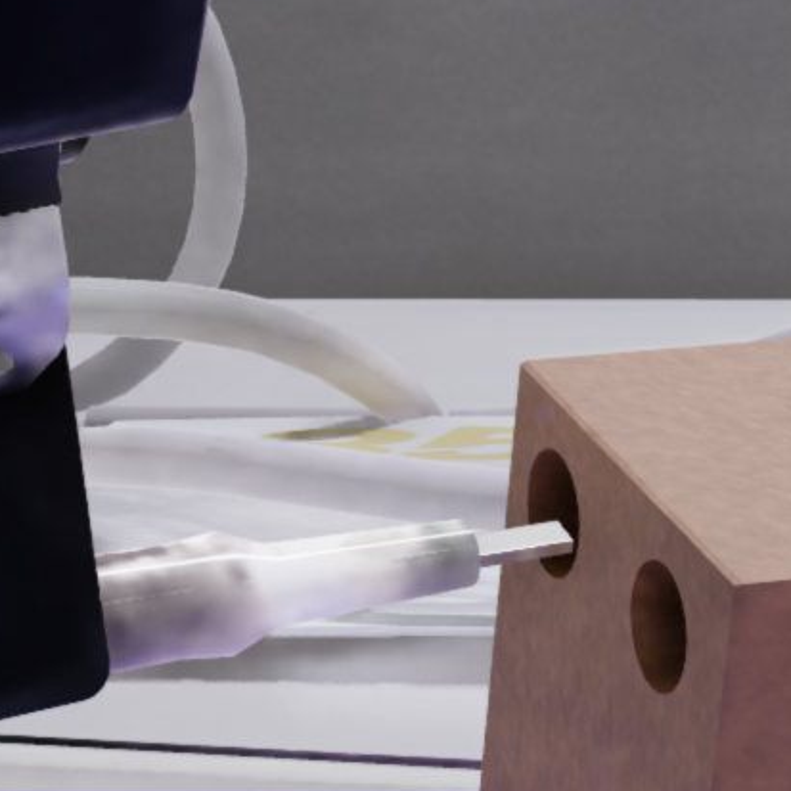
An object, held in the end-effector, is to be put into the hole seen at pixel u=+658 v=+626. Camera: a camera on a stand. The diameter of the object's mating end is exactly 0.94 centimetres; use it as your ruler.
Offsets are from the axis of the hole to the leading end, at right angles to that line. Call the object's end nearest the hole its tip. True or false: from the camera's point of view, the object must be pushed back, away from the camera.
False
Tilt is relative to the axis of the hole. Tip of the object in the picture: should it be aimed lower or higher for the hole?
lower
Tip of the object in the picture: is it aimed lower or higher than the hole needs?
higher
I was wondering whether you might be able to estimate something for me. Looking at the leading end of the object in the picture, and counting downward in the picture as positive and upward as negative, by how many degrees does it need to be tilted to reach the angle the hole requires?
+4°
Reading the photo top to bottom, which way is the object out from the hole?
Toward the top
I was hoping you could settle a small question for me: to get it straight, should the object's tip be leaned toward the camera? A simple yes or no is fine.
Yes
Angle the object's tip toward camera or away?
toward
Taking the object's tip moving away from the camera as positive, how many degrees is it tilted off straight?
2°
